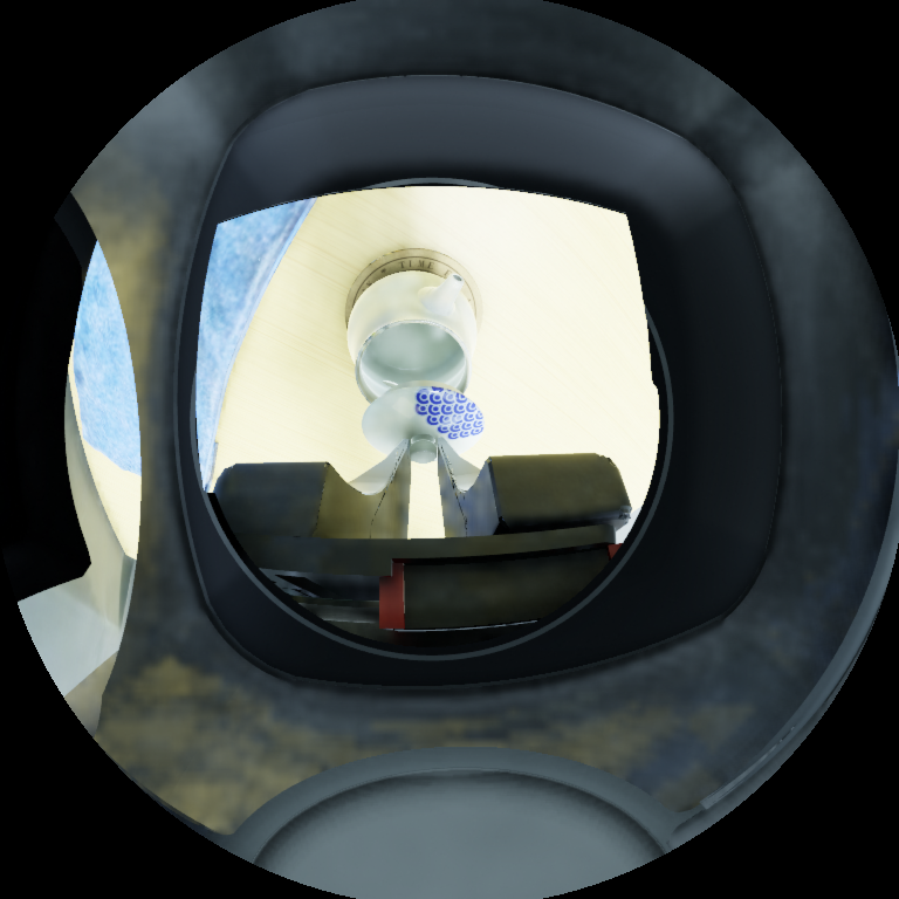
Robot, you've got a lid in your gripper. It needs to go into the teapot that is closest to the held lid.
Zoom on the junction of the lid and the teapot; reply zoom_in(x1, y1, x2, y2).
zoom_in(250, 270, 510, 530)
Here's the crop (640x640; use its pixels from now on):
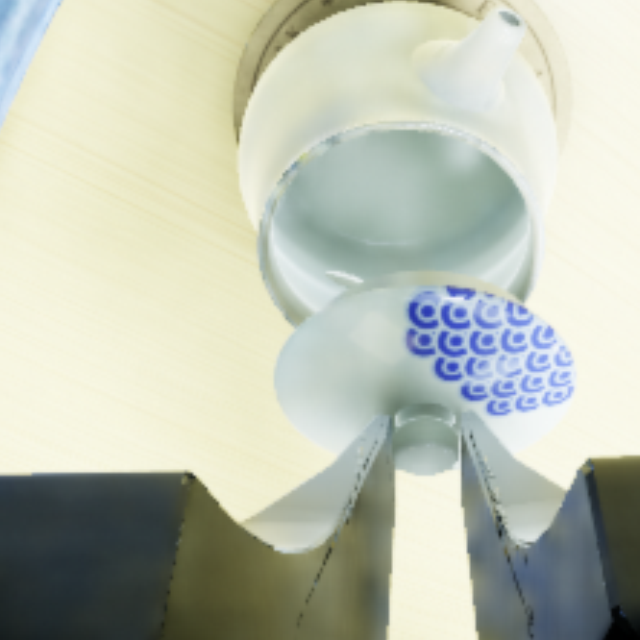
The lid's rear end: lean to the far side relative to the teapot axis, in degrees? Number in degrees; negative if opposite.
12.3
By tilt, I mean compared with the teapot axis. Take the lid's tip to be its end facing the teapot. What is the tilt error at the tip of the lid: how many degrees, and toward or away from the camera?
12.3° toward the camera
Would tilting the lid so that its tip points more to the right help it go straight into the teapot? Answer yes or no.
no
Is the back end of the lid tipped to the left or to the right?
left
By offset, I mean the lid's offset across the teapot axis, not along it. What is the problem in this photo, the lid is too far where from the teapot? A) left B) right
B
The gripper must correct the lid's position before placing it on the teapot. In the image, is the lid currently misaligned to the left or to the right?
To the right
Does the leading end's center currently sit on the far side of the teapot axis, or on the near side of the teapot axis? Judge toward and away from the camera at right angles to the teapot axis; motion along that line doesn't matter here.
far side
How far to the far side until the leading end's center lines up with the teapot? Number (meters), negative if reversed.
-0.0181
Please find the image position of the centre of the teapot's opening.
(401, 255)
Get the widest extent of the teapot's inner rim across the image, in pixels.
270 px
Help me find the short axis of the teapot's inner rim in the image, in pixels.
230 px
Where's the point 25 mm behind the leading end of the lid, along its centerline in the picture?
(425, 448)
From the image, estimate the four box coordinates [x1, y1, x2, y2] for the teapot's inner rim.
[267, 130, 535, 360]
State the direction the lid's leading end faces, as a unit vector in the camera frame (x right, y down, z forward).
[-0.05, -0.84, 0.54]
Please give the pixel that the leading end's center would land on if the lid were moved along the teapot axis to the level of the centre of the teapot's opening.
(422, 322)
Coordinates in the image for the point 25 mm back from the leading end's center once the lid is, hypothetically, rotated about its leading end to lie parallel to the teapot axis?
(431, 431)
